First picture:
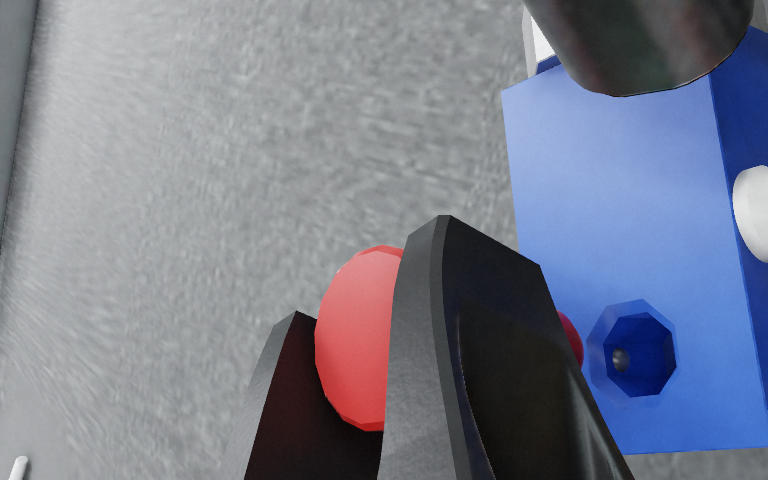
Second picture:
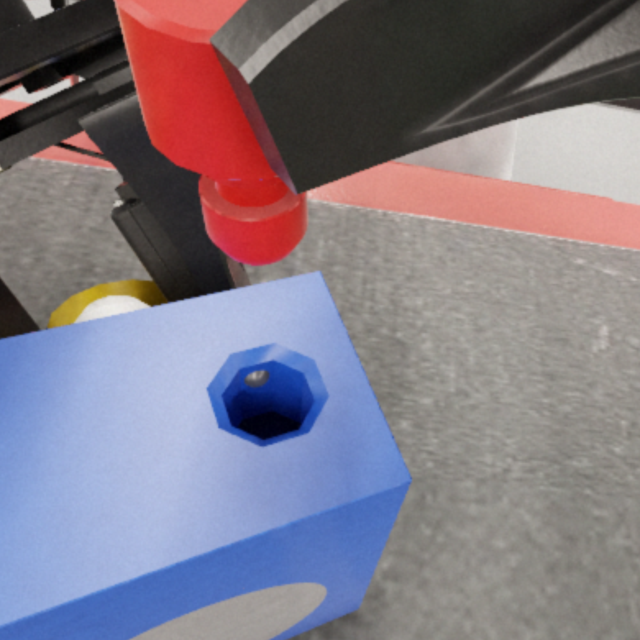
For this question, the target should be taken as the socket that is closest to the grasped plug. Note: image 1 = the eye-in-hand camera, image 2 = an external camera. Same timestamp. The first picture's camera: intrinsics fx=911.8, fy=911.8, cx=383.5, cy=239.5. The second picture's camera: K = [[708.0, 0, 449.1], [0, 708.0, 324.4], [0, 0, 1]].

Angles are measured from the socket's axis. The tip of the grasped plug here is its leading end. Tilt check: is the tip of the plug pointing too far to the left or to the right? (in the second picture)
right
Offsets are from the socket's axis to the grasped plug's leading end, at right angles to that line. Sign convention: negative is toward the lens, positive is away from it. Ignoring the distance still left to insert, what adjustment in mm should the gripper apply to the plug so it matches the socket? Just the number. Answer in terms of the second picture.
-9.4
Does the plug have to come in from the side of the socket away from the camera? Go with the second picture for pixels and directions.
Yes
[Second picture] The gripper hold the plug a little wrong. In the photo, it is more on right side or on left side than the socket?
Left side
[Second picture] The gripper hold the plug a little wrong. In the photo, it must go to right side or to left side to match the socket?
Right side
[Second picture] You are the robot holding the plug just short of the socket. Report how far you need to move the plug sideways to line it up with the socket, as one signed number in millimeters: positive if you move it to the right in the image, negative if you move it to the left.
+1.6 mm
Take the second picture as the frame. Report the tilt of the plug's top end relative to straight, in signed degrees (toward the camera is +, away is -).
-3°
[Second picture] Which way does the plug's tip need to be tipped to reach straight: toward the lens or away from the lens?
Away from the lens, by 3°.
